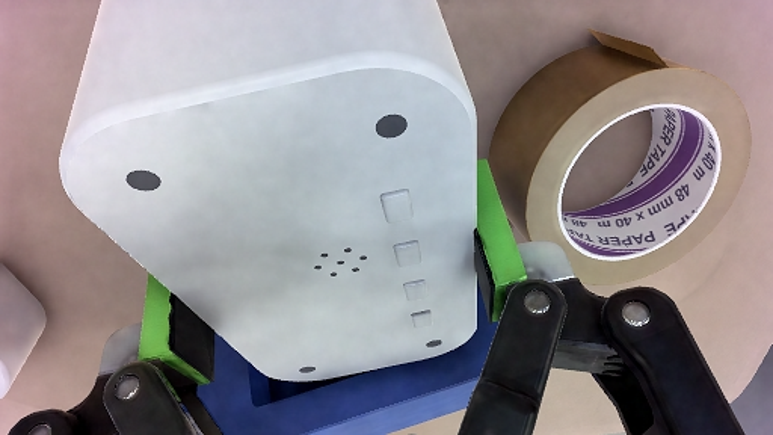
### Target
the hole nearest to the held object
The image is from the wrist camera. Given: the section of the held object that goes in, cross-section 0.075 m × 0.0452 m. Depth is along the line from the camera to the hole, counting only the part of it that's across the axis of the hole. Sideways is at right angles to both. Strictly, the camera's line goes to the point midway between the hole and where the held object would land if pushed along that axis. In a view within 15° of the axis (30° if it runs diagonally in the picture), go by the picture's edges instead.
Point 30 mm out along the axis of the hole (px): x=325, y=279
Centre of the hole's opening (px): x=343, y=314
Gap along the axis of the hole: 4 mm
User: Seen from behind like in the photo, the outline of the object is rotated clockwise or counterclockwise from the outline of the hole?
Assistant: clockwise
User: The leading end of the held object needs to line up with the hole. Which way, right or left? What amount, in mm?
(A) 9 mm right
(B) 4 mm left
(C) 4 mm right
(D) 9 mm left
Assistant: D
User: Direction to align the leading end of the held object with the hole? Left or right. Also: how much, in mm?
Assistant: Left, 9 mm
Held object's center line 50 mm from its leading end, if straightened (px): x=342, y=246
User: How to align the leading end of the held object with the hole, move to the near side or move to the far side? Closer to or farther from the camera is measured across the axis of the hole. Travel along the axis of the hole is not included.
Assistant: Far side
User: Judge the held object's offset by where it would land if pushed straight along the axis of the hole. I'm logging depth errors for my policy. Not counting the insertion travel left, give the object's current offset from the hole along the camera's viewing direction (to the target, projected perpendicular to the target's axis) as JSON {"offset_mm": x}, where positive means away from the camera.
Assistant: {"offset_mm": -6}
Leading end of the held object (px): x=369, y=313
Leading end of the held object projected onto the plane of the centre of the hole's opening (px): x=370, y=318
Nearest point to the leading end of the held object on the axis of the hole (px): x=340, y=310
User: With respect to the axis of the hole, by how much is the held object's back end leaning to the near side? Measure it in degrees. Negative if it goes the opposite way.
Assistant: 1
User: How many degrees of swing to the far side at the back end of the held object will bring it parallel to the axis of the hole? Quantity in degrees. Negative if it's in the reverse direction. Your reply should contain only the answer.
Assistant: 1
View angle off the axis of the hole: 27 degrees
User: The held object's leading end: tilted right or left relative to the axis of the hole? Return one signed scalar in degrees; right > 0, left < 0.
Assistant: 1
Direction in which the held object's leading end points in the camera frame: [0.14, 0.55, 0.82]
